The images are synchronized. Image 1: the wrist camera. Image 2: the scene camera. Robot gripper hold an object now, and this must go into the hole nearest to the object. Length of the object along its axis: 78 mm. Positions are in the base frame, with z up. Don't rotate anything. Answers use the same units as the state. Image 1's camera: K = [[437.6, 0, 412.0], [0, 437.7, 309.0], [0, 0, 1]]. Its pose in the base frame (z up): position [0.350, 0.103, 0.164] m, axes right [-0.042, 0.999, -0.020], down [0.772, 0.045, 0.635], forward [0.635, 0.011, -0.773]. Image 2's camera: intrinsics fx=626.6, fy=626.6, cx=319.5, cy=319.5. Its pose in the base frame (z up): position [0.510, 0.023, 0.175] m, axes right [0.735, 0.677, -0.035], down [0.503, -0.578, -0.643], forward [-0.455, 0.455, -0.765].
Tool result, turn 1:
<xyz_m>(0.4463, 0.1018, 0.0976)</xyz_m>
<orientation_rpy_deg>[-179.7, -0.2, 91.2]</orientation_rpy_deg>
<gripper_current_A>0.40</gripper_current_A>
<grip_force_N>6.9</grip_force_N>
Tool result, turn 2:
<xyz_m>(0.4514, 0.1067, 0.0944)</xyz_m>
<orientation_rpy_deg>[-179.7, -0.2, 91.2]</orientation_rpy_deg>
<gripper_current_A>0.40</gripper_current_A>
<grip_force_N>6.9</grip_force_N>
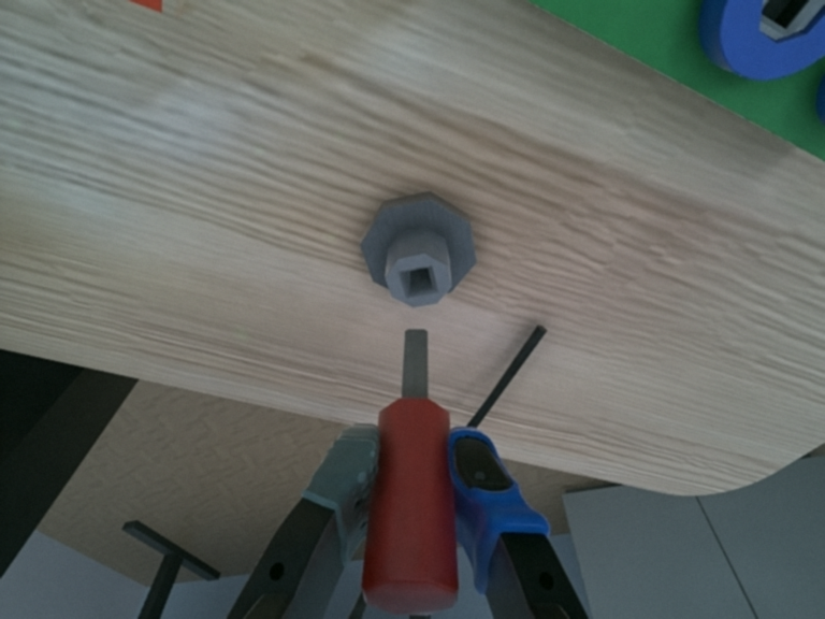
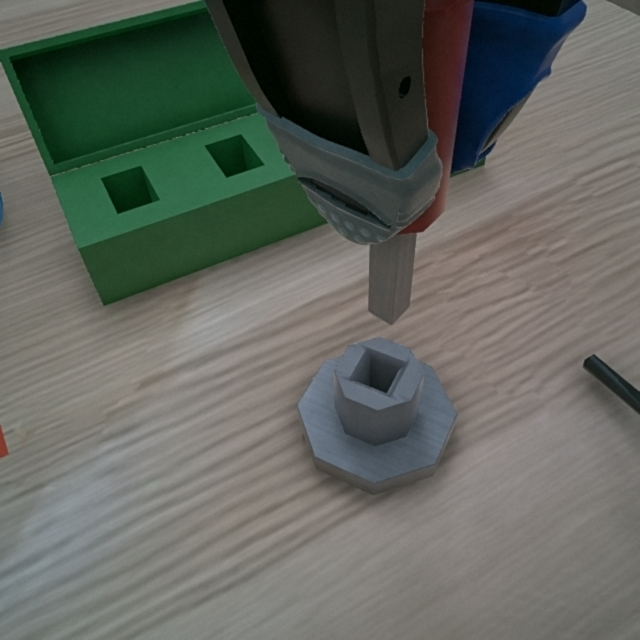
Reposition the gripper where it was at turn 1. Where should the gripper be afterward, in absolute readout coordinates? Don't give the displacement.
(0.4463, 0.1018, 0.0976)
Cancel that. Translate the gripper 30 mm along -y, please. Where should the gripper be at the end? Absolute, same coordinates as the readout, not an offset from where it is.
(0.4514, 0.0767, 0.0944)
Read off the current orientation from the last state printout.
[-179.7, -0.2, 91.2]
